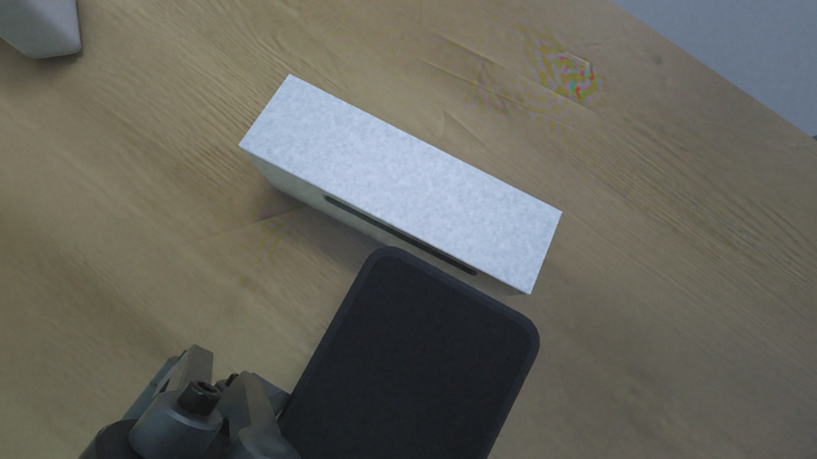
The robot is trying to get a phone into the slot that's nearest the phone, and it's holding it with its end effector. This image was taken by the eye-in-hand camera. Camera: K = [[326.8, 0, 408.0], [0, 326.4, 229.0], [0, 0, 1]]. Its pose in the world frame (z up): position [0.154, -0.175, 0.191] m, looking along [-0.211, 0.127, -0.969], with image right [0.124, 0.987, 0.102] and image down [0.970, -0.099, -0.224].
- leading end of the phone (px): (461, 281)
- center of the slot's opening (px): (400, 235)
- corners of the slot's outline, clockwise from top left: (320, 192), (481, 274), (474, 276), (324, 200)
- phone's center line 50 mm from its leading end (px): (406, 385)
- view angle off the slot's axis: 77°
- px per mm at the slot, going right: 2.1
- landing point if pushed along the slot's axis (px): (468, 265)
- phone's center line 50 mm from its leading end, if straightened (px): (410, 393)
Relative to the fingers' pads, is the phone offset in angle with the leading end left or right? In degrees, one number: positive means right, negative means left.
-1
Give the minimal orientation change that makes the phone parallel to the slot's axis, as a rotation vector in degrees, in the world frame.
[-5, -7, 1]
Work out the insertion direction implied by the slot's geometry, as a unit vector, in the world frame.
[-0.83, 0.55, 0.00]
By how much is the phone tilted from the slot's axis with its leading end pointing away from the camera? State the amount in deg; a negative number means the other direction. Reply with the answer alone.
-9
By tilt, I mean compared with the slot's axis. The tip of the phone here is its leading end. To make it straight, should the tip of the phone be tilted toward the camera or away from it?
The tip should be tilted 9° away from the camera.
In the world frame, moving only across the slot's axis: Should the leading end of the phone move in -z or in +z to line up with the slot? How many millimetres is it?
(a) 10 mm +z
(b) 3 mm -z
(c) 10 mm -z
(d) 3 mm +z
c
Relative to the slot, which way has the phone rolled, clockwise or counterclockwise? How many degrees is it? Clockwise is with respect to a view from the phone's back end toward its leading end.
counterclockwise, 4°
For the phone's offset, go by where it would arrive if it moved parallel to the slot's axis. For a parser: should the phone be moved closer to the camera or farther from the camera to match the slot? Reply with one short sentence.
It should be moved farther from the camera.
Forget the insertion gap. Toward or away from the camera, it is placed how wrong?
Too much toward the camera
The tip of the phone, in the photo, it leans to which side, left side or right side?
right
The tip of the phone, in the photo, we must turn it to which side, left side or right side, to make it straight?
left
